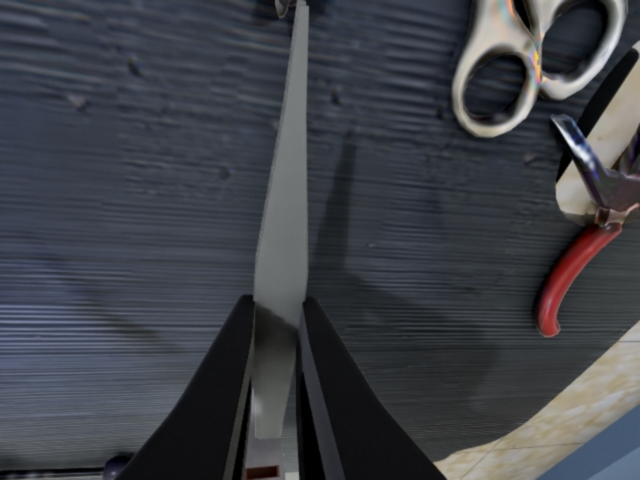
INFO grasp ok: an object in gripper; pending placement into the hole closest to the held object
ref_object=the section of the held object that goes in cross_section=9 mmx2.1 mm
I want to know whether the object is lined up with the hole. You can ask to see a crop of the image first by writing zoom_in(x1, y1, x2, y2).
zoom_in(210, 330, 360, 480)
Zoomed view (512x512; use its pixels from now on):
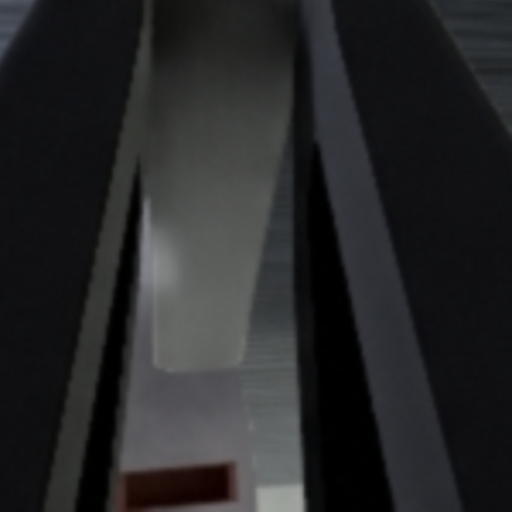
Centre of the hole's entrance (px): (177, 487)
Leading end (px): (197, 360)
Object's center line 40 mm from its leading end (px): (216, 107)
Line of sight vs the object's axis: 23.6 deg
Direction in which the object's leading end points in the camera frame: [-0.12, 0.78, 0.61]
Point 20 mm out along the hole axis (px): (186, 397)
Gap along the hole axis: 19.2 mm
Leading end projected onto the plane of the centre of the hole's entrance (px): (187, 447)
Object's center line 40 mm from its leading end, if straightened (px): (224, 105)
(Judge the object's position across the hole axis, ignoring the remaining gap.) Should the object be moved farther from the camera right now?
No
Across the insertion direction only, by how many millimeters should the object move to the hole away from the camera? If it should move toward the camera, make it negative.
-3.6 mm
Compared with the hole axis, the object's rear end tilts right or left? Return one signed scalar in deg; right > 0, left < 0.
-0.8
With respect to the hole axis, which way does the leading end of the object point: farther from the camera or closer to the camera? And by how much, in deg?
Farther, 0.4 deg
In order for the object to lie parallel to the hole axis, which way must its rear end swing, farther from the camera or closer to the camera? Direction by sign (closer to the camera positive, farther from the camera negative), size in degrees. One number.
-0.4
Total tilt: 0.9 deg
